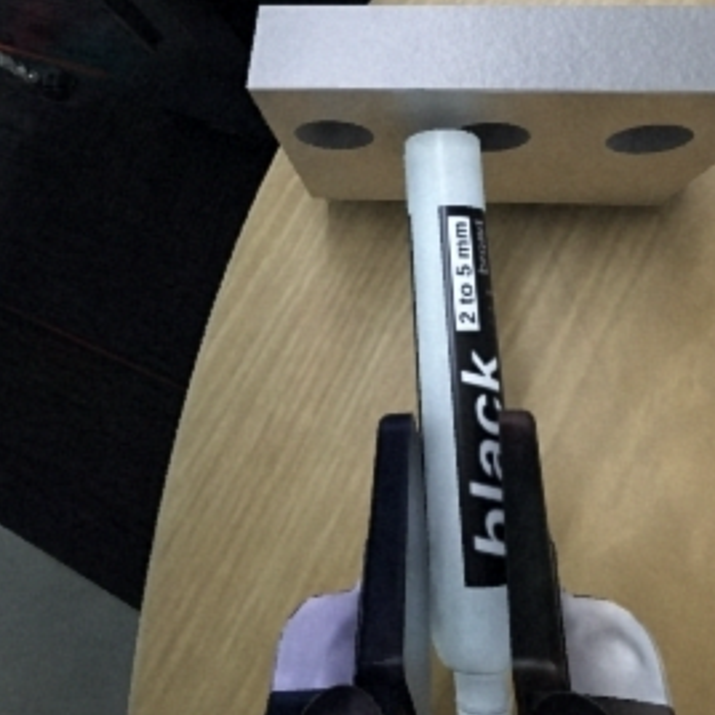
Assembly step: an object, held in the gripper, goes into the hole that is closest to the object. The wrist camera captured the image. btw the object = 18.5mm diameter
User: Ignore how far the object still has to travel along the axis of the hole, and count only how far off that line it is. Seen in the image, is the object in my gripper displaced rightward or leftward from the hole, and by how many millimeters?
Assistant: Leftward, 11.8 mm

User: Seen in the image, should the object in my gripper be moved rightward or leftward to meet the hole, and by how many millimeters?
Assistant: Rightward, 11.8 mm

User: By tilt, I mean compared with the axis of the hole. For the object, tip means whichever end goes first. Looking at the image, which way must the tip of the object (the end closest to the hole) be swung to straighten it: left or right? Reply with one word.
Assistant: right

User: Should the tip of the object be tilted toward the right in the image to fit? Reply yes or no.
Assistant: yes

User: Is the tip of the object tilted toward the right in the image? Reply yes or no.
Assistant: no

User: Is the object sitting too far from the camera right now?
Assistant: No

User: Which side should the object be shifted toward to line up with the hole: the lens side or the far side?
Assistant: the far side

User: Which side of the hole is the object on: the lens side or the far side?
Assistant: the lens side
